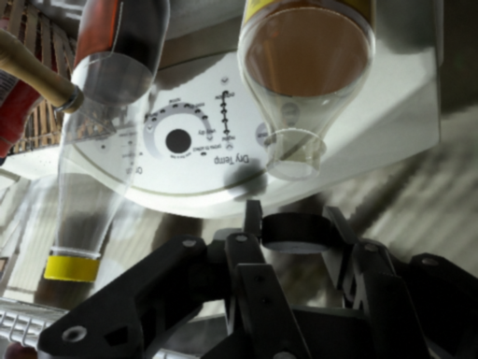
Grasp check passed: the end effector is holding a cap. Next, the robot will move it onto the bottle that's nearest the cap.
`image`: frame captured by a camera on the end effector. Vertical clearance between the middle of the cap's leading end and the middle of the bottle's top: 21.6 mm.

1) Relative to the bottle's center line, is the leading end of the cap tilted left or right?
Left

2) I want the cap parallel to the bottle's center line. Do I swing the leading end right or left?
Right

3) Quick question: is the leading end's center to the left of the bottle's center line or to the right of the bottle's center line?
Right

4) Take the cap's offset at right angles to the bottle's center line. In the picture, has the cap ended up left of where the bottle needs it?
No

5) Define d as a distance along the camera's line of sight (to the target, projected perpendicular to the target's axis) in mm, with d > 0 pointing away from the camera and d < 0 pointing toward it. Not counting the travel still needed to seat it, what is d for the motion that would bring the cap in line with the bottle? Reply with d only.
-4.6

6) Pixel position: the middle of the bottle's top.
(291, 172)

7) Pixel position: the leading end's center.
(295, 221)

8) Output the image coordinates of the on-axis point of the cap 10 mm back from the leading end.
(295, 244)

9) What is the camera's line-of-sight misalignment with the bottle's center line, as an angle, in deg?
66 deg

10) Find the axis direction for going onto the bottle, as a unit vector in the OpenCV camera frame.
[0.15, -0.92, 0.36]

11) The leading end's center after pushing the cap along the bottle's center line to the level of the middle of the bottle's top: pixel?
(299, 176)

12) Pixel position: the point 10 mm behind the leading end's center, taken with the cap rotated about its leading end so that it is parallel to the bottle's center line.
(293, 243)

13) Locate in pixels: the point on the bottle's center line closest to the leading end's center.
(287, 217)
